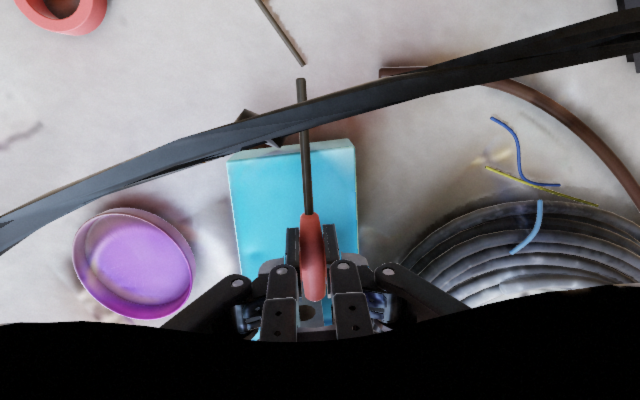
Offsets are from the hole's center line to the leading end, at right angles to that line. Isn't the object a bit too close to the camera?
Yes

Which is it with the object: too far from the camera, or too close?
Too close to the camera, 3.2 mm.

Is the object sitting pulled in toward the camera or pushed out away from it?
Pulled in toward the camera, 3.2 mm.

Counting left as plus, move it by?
7.9 mm

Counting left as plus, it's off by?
-7.9 mm
